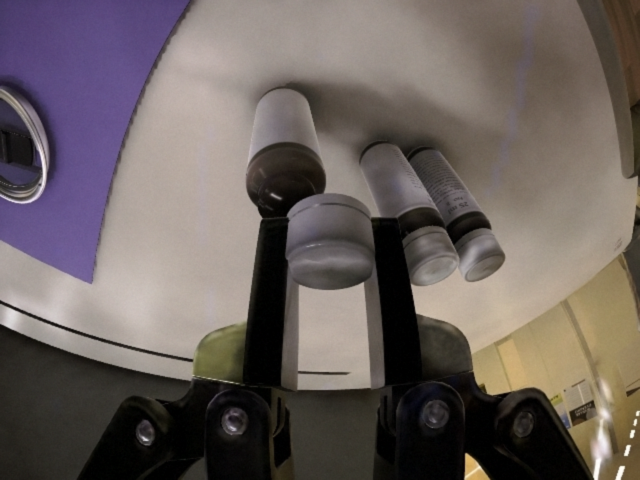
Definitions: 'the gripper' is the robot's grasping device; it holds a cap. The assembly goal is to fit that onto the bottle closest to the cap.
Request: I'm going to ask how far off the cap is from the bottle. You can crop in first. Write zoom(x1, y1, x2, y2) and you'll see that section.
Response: zoom(230, 120, 440, 330)
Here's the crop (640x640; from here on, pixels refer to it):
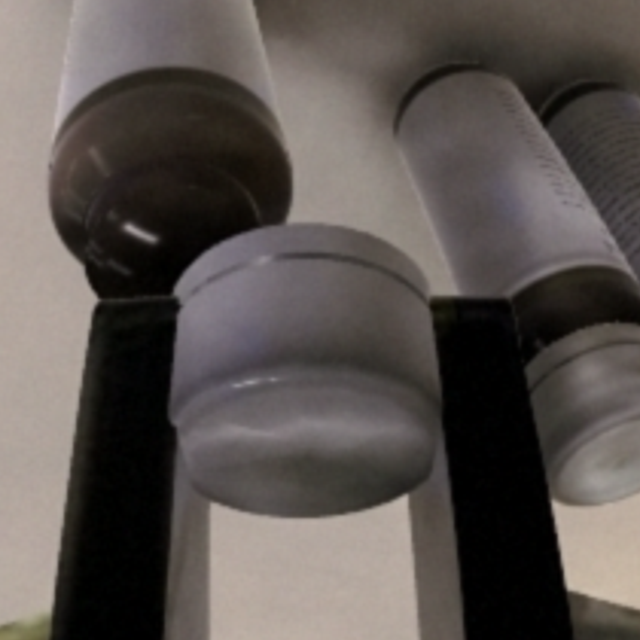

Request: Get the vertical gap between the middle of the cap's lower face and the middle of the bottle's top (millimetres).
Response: 8.6

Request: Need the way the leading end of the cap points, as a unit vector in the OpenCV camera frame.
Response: [-0.01, -0.80, 0.60]

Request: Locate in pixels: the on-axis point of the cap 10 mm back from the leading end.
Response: (305, 418)

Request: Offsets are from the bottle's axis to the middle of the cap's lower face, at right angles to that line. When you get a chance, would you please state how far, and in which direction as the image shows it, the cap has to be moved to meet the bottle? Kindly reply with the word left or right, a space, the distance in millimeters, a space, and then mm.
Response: left 10.2 mm

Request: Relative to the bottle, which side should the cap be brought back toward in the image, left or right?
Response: Left

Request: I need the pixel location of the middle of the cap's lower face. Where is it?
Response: (302, 315)

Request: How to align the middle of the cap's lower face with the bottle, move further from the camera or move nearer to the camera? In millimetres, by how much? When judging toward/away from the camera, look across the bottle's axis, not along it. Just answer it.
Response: 0.5 mm further

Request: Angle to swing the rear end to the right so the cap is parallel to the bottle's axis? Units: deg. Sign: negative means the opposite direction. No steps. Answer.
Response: 7

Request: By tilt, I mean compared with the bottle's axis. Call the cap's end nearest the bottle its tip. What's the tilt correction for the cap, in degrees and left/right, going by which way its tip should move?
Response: 7° left

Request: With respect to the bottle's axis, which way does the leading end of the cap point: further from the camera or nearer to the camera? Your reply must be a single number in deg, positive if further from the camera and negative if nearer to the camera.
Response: -3

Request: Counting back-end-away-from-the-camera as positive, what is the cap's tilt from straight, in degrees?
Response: 3 degrees

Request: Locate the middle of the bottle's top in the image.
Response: (174, 264)

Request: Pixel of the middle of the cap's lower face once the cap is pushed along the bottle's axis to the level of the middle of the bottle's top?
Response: (288, 245)

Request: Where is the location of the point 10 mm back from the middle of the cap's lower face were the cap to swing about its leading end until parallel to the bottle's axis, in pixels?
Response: (321, 412)
